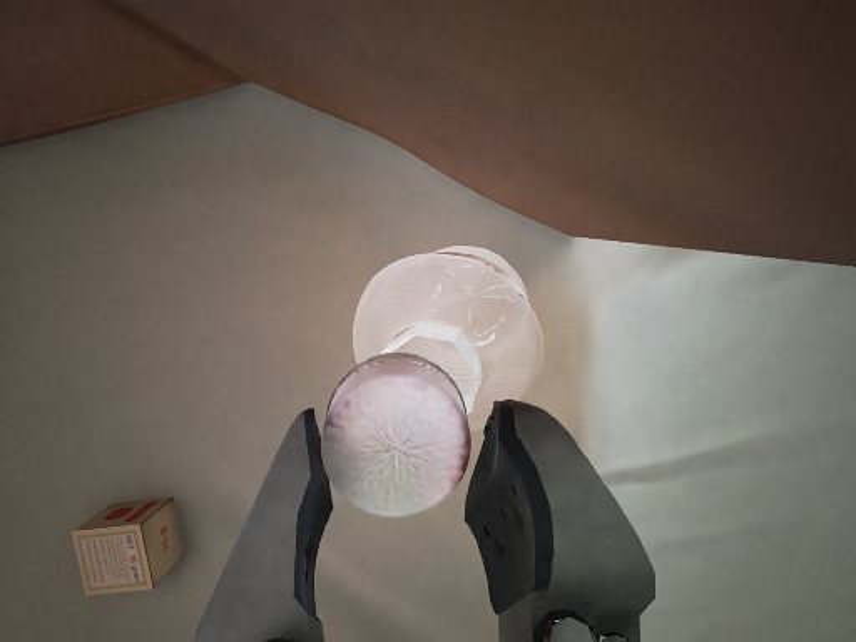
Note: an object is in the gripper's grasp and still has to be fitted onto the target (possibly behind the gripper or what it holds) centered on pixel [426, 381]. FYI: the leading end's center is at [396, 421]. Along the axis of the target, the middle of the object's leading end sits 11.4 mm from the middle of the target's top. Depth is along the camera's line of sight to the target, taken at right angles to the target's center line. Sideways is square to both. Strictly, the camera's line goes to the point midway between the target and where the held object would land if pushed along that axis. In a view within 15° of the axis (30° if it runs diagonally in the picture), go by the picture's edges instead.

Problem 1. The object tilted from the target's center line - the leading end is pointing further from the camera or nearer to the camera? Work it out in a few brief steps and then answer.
Leading end at [396, 421]
10 mm back along its center line: [398, 433]
If it were straight, that would be at [390, 434]
The difference has a component of 3.5 px nearer to the camera
At about 4.31 px/mm, that's 3.5 / 4.31 = 0.8 mm
Its tail end leans asin(0.8 / 10) = 5° that way, so its leading end points further from the camera
=> Further
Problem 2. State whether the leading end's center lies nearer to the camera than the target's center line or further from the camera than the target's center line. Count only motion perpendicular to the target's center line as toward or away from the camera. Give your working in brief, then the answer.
Leading end at [396, 421], target at [426, 381]
Gap along the axis ≈ 11.4 mm
Pushed straight on, it lands at [403, 409]
Its miss has a component of 34.5 px further from the camera
Scale that way ≈ 3.81 px/mm
Offset = 34.5 / 3.81 = 9.1 mm
=> Further
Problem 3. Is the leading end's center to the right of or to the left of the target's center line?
Left
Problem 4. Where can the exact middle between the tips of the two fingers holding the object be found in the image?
[395, 397]
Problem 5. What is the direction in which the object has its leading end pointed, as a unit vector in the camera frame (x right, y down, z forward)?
[-0.07, -0.11, 0.99]
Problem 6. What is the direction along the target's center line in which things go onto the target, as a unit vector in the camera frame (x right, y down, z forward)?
[0.09, -0.12, 0.99]
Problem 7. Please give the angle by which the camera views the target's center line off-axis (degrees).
14°
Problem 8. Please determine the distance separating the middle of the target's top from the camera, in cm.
16.1 cm
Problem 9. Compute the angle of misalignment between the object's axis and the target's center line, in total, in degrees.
9°
